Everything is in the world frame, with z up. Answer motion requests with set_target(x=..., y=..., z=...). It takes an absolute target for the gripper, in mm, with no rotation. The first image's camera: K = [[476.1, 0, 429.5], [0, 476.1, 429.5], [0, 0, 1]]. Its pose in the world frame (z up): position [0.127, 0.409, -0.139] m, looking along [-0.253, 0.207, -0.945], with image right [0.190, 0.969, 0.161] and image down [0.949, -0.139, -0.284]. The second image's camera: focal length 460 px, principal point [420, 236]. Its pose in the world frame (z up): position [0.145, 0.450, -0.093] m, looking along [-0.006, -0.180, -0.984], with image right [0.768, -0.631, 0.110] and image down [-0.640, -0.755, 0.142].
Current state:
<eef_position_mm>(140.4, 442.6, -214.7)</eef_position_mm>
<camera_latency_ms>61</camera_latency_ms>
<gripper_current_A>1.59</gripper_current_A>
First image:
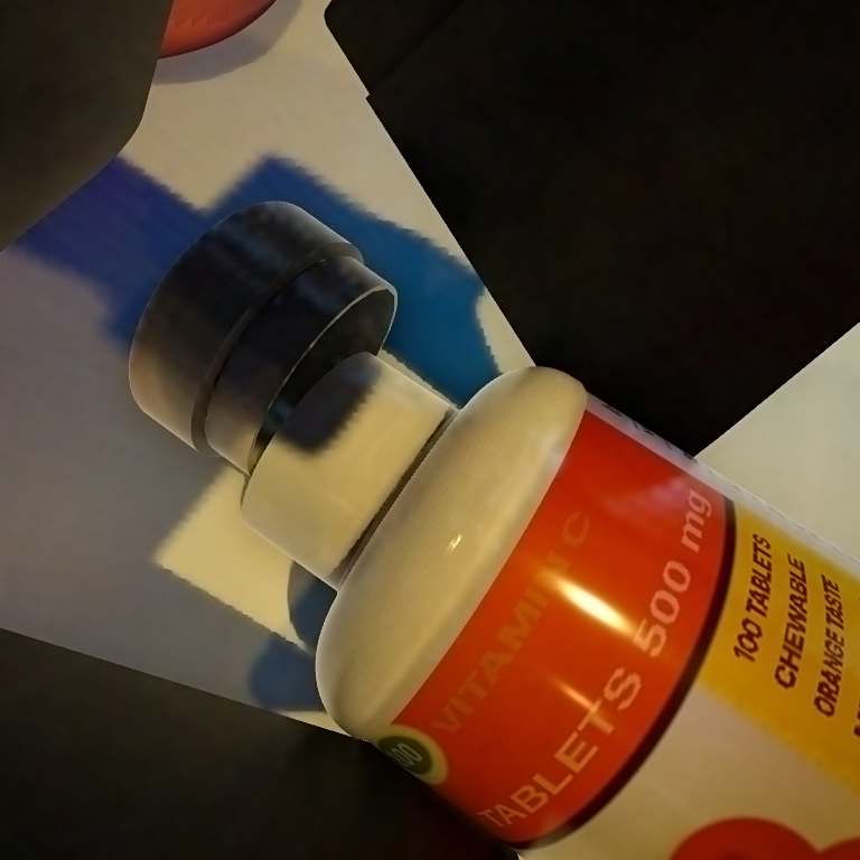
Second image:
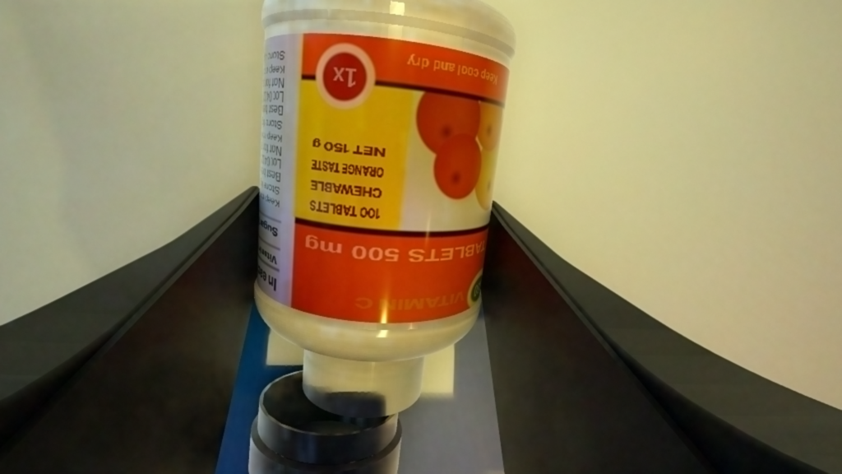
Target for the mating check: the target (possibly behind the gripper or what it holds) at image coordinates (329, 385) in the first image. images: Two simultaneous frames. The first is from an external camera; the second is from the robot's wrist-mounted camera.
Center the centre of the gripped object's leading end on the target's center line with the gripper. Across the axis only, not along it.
set_target(x=134.8, y=448.3, z=-212.9)
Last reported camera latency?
61 ms
